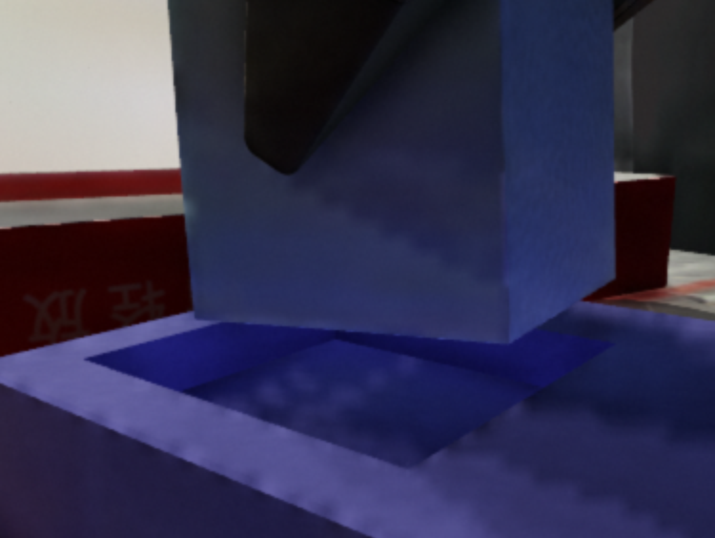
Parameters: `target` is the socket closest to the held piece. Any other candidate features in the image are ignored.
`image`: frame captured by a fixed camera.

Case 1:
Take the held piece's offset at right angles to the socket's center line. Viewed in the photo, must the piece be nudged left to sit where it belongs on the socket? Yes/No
Yes
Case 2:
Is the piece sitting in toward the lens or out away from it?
out
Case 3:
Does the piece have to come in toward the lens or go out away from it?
in
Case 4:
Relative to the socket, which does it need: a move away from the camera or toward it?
toward
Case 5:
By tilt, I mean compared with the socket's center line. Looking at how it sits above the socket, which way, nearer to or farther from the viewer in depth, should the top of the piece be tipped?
Toward the viewer
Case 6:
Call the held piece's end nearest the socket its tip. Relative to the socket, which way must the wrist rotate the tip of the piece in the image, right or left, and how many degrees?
Left, 3 degrees
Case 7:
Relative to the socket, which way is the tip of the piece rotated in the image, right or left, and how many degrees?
Right, 3 degrees
